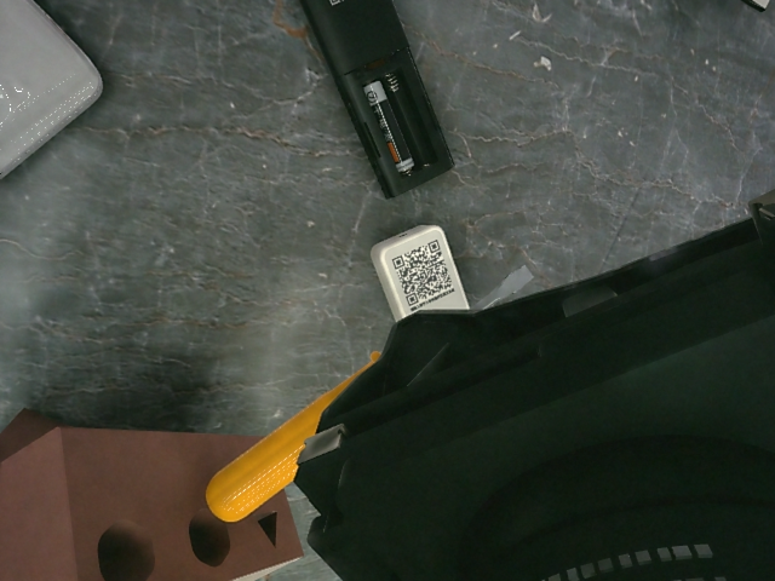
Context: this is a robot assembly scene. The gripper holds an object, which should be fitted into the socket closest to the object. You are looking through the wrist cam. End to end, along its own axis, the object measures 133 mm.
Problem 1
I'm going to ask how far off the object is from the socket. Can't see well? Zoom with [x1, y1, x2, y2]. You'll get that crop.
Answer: [140, 321, 400, 581]
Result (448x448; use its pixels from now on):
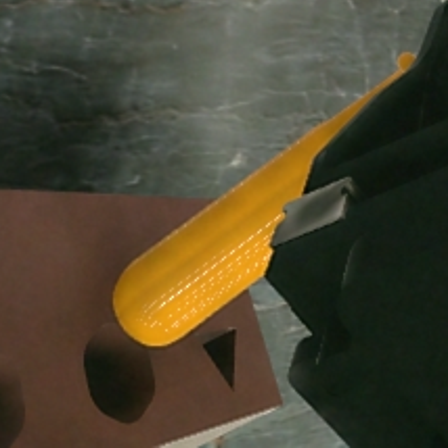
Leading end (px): [125, 322]
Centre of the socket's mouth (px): [120, 372]
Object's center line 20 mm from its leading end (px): [214, 255]
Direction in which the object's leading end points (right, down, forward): [-0.80, 0.58, -0.13]
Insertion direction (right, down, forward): [-0.84, 0.50, 0.21]
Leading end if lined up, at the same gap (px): [140, 361]
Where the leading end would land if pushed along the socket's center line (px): [105, 332]
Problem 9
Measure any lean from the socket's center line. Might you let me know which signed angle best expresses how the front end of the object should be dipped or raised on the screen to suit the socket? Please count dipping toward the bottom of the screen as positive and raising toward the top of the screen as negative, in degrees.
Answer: -9.4°
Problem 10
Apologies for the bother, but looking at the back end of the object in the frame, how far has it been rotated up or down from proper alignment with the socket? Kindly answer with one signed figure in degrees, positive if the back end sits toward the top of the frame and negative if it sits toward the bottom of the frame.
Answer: +9.4°
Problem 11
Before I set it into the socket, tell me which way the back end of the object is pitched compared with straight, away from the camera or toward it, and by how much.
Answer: Away from the camera by 17.8°
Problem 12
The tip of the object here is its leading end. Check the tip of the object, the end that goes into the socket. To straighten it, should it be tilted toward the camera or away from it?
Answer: Away from it
